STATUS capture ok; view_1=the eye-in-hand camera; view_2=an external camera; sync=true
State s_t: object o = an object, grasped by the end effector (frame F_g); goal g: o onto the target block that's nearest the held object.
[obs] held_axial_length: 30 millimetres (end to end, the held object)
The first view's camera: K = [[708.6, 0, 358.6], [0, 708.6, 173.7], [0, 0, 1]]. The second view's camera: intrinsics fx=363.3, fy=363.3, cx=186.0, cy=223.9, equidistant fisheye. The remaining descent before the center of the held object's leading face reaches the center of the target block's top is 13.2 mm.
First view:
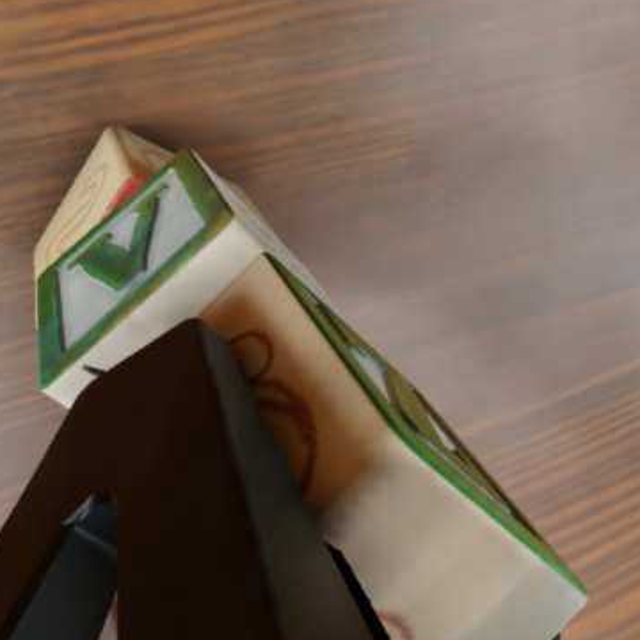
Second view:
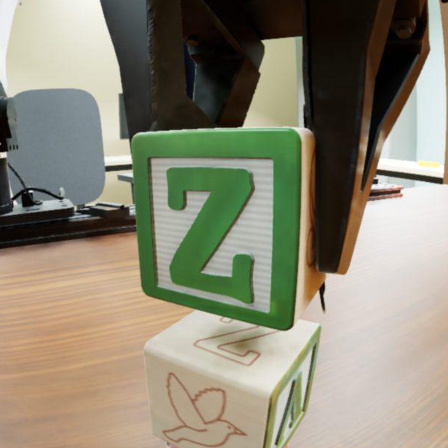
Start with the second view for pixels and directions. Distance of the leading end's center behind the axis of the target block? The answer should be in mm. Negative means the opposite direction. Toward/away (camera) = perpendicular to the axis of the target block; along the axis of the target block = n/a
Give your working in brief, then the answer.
The second view: leading end at (246, 283), target block at (237, 334)
The first view: leading end at (248, 425), target block at (223, 374)
Let g be the gap along the axis, d the offset away from the second view's camera, and s the offset to the right in the second view
s ≈ 1.4 mm
In the second view it looks 10.3 mm out along the axis: 0.86 g + 0.51 d - 0.01 s = 10.3
In the first view it looks 0.3 mm across the axis (right is positive): -0.65 d - 0.76 s = 0.3
Solving: g = 13.2 mm, d = -2.1 mm
=> -2.1
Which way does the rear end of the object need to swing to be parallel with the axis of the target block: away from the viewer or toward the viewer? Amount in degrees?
Away, 1°
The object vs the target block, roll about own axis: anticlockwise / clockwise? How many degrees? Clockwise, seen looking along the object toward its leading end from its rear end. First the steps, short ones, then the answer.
Across its leading end, its midline runs from (184, 271) to (317, 296)
Matched to the target block, that would run from (186, 270) to (317, 298)
So it's rolled about 2° anticlockwise
=> Anticlockwise, 2°
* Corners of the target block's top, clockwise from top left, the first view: (36, 393), (234, 215), (376, 358), (214, 511)
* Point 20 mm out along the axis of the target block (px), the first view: (271, 486)
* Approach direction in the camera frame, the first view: [-0.40, -0.32, 0.86]
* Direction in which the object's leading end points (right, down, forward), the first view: [-0.42, -0.32, 0.85]
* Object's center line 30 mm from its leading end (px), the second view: (245, 131)
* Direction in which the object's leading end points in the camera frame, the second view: [0.04, 0.97, 0.24]
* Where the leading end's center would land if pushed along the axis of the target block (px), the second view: (243, 339)
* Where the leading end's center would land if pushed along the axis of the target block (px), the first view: (219, 358)
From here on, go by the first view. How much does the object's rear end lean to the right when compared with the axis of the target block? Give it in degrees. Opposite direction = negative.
1
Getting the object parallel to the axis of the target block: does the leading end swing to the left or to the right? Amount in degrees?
Right, 1°
